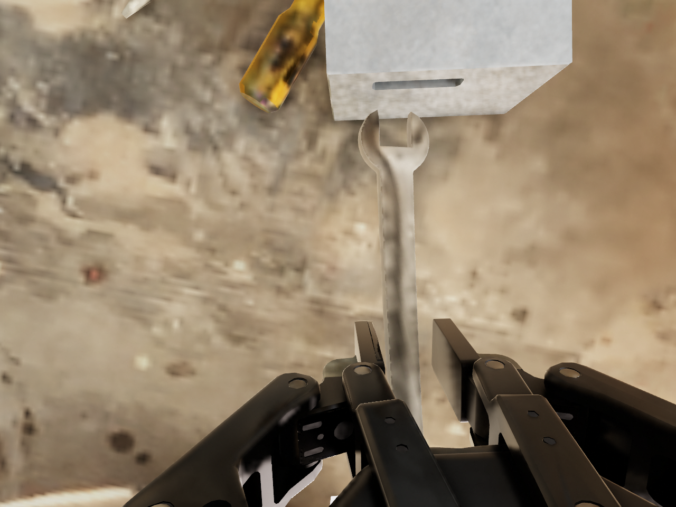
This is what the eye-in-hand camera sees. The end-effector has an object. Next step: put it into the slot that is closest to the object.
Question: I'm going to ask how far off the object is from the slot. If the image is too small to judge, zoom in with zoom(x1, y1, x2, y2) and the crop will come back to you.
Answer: zoom(170, 0, 580, 410)
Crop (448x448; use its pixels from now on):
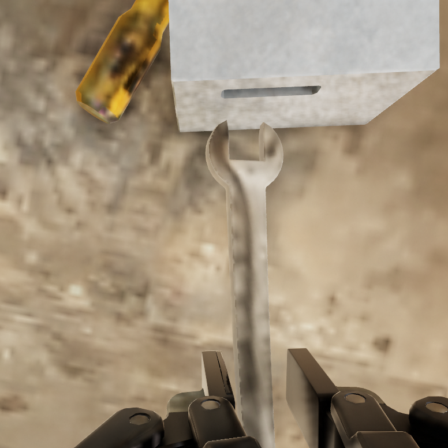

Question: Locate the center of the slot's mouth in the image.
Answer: [270, 92]

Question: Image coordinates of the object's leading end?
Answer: [243, 123]

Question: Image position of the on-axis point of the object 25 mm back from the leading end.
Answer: [246, 185]

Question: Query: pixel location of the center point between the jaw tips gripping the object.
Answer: [253, 375]

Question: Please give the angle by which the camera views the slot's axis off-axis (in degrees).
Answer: 72

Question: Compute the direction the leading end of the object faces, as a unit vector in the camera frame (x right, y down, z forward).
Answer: [-0.03, -0.99, 0.14]

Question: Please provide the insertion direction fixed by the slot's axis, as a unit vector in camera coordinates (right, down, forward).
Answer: [-0.03, -1.00, -0.05]

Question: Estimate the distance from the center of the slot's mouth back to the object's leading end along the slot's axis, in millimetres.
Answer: 4.9

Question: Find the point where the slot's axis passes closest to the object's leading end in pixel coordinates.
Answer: [270, 106]

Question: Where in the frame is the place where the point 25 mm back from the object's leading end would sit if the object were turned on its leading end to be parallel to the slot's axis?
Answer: [245, 188]

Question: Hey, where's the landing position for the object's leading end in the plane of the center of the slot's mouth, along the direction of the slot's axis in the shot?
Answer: [243, 110]

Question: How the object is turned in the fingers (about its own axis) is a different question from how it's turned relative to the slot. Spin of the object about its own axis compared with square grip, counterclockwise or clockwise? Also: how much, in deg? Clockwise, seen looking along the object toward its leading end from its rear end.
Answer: 10 degrees clockwise

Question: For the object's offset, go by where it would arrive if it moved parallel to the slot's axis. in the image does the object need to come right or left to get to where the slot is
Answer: right

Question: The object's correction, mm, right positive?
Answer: 9.7 mm

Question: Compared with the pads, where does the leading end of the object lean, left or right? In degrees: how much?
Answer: 0 degrees

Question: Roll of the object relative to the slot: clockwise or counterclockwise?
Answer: Clockwise

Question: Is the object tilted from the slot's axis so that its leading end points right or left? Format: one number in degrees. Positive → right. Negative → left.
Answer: -2

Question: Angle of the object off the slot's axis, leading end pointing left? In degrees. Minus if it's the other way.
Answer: 2

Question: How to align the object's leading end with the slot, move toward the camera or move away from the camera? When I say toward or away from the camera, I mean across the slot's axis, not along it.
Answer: Toward

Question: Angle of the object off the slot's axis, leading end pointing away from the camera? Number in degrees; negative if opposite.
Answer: 10

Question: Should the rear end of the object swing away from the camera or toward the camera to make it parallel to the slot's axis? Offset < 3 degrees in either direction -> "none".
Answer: Away

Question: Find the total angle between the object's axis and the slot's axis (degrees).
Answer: 11
